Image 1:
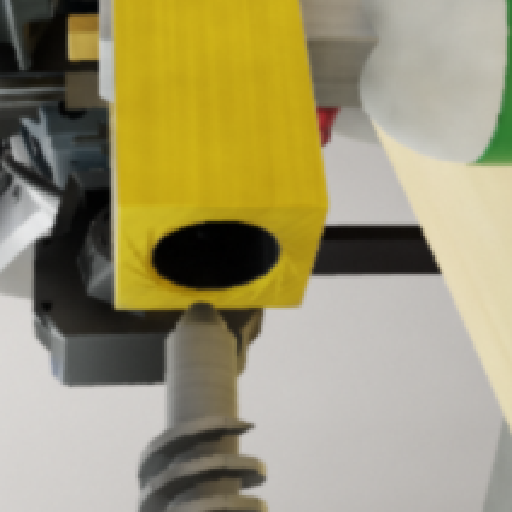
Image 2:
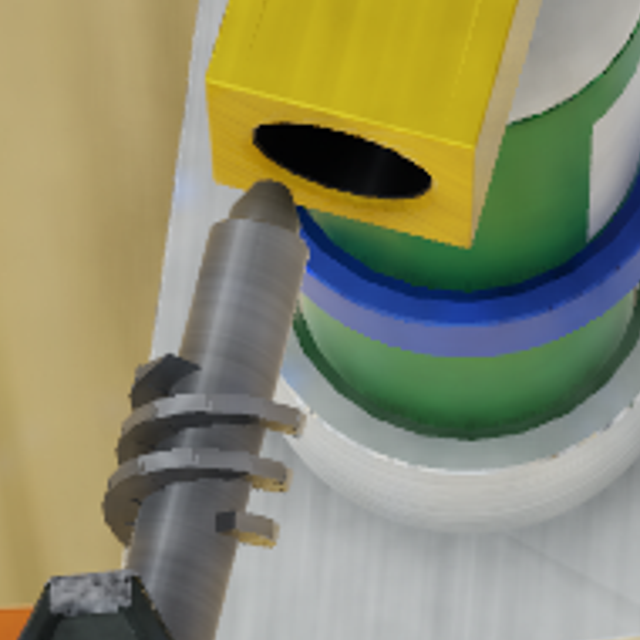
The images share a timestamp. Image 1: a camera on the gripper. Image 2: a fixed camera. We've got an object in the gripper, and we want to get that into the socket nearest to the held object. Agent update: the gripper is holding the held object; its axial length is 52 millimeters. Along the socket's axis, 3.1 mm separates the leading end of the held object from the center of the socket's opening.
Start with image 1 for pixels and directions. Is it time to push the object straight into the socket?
Not yet. Tilt the object's rear end 4° right and 4° away from the camera, pivoting on its leading end. Shift the object 3.7 mm towards the camera. Then slide it straight in.

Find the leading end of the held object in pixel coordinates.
(201, 306)

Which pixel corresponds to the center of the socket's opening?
(215, 260)

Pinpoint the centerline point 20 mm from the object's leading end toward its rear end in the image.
(202, 485)

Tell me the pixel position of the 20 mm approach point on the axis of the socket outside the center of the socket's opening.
(231, 442)

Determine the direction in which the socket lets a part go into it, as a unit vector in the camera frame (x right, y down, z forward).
[-0.08, -0.90, 0.43]

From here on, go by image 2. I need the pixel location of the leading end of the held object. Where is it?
(273, 185)

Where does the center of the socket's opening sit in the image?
(340, 165)

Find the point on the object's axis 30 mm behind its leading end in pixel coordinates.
(172, 590)

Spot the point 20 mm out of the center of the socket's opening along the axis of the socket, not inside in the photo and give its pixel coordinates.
(259, 433)

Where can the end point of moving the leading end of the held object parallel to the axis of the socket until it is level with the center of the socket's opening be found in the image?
(285, 144)

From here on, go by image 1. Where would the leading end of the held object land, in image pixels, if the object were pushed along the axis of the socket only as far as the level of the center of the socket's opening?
(199, 280)

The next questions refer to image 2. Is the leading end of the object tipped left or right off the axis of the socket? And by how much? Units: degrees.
Left, 3°

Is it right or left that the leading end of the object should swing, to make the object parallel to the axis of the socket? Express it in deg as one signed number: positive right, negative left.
3
